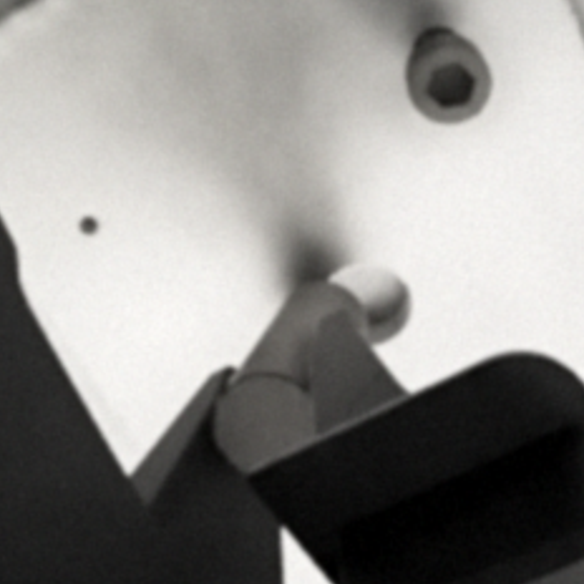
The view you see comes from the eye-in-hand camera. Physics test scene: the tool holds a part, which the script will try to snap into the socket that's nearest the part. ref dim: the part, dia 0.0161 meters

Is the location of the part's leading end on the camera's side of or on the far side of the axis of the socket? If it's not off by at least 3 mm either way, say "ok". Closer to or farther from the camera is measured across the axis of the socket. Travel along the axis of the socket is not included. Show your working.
Leading end at [323, 323], socket at [365, 306]
Gap along the axis ≈ 6.7 mm
Pushed straight in, it lands at [324, 305]
Its miss has a component of 1.7 px towards the camera
Scale that way ≈ 4.75 px/mm
Offset = 1.7 / 4.75 = 0.4 mm
Answer: ok
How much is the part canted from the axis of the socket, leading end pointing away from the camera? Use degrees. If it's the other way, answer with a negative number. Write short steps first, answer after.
Leading end at [323, 323]
30 mm back along its center line: [293, 380]
If it were straight, that would be at [322, 418]
The difference has a component of 35.3 px towards the camera
At about 5.4 px/mm, that's 35.3 / 5.4 = 6.5 mm
Its rear end leans asin(6.5 / 30) = 13° that way, so its leading end points away from the camera
Answer: 13
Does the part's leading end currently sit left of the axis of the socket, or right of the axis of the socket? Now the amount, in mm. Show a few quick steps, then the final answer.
Leading end at [323, 323], socket at [365, 306]
Gap along the axis ≈ 6.7 mm
Pushed straight in, it lands at [324, 305]
Its miss has a component of 41.5 px left
Scale that way ≈ 5.41 px/mm
Offset = 41.5 / 5.41 = 7.7 mm
Answer: 7.7 mm left
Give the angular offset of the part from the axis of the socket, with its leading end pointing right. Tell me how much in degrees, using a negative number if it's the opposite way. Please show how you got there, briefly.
Leading end at [323, 323]
30 mm back along its center line: [293, 380]
If it were straight, that would be at [322, 418]
The difference has a component of 27.4 px left
At about 6.49 px/mm, that's 27.4 / 6.49 = 4.2 mm
Its rear end leans asin(4.2 / 30) = 8° that way, so its leading end points right
Answer: 8
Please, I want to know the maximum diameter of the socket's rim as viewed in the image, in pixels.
93
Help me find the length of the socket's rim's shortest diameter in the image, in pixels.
81
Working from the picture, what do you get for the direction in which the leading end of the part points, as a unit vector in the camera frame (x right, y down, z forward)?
[0.18, -0.27, 0.95]
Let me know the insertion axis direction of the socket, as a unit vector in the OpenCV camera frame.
[0.03, -0.47, 0.88]
